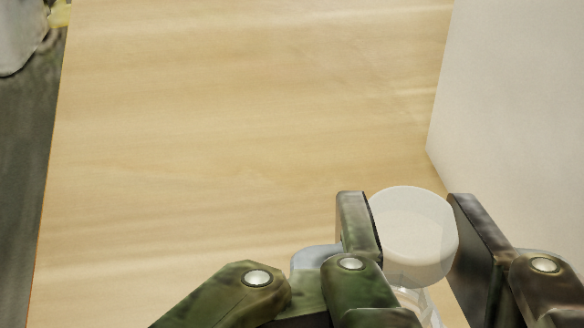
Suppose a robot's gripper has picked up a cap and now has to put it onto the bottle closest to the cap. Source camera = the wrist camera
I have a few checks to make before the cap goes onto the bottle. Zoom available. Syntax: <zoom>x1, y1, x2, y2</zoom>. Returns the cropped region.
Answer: <zoom>280, 128, 480, 328</zoom>
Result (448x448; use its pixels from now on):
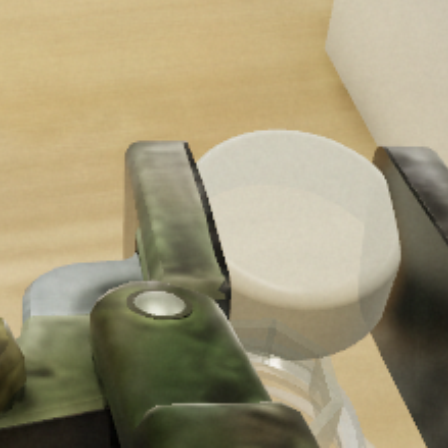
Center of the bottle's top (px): (259, 380)
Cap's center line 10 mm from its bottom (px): (292, 214)
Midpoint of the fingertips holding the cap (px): (273, 213)
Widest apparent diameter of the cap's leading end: 222 px
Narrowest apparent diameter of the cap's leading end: 170 px
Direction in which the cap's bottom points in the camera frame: [-0.02, 0.70, 0.72]
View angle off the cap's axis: 38°
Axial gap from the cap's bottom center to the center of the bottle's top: 0.0139 m
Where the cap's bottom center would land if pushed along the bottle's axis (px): (264, 343)
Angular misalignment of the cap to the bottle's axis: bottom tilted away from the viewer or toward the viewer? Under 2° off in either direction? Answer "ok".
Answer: Away
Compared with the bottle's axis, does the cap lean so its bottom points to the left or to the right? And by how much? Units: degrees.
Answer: Left, 1°
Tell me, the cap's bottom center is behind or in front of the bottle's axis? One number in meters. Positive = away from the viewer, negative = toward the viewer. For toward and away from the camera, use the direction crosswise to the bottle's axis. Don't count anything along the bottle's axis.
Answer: +0.0057
